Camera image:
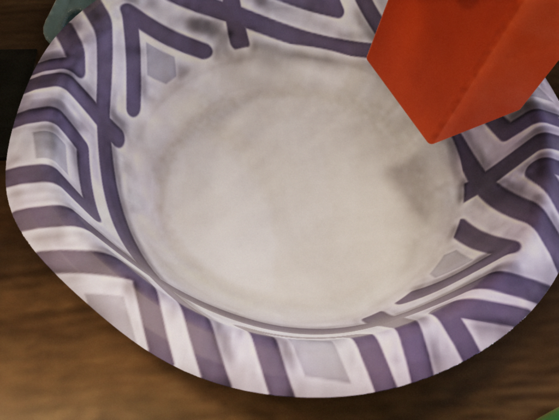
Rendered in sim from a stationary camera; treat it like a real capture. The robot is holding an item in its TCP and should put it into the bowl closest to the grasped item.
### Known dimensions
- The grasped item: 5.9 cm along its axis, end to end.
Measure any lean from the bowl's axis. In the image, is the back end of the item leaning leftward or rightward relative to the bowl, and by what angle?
Rightward, 5°

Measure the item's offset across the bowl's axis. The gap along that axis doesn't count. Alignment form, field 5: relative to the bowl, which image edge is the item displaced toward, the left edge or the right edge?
Right edge

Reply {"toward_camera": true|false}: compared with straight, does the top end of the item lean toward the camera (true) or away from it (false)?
{"toward_camera": true}
